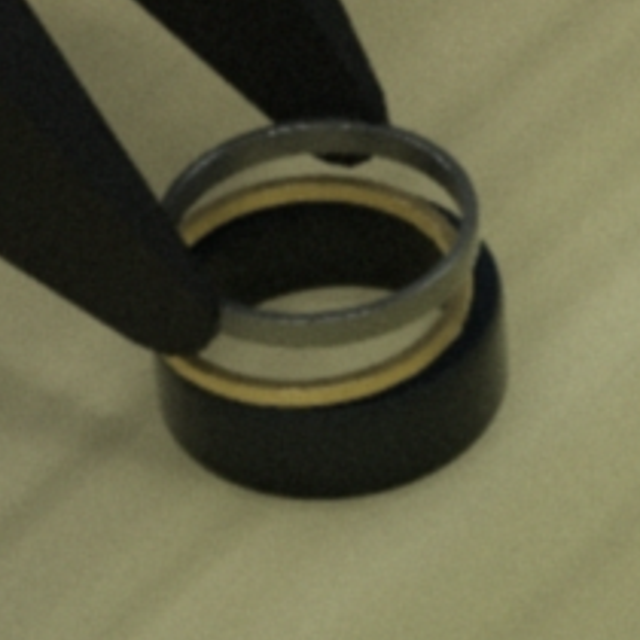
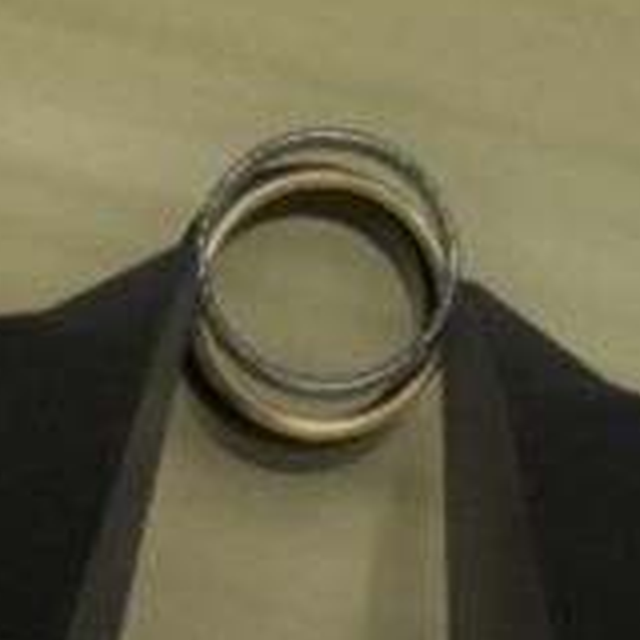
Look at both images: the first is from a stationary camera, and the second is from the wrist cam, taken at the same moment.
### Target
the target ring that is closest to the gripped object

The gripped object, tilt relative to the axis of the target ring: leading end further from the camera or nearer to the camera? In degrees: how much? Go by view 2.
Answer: further, 1°
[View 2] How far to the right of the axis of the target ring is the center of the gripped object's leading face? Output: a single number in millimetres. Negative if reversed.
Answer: -0.4
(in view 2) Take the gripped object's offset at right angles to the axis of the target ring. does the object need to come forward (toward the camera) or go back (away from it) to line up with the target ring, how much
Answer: forward, 1.0 mm
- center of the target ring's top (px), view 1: (305, 278)
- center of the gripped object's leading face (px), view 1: (318, 245)
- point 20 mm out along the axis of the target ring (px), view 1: (281, 34)
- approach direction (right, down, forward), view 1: [0.06, 0.78, 0.62]
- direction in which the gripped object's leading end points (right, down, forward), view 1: [0.07, 0.79, 0.61]
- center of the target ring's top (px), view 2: (325, 290)
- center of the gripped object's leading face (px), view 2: (325, 263)
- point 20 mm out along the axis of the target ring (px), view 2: (350, 177)
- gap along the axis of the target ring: 2.8 mm
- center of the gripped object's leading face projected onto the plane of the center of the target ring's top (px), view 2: (322, 277)
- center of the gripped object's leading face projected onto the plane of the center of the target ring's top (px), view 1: (321, 279)
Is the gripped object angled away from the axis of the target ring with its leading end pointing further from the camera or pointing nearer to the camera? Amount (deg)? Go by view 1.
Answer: nearer, 1°
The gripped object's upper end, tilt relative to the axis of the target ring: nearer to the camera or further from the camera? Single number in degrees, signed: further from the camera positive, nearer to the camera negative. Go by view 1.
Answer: 1
